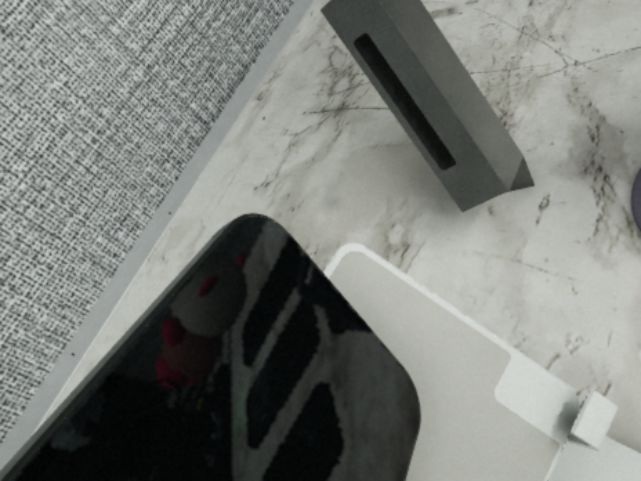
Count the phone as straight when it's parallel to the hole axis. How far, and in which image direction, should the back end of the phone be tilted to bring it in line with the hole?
5° to the left
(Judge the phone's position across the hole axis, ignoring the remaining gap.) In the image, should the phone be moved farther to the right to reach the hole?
No
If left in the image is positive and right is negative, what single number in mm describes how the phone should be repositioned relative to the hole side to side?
+28.4 mm
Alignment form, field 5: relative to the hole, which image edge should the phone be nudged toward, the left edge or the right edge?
Left edge
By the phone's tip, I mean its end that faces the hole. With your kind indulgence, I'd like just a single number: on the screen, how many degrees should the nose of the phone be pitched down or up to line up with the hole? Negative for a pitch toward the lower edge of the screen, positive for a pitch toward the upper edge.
-2°
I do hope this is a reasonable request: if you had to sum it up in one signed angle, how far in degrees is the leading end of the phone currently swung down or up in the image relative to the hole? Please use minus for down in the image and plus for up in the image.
+2°
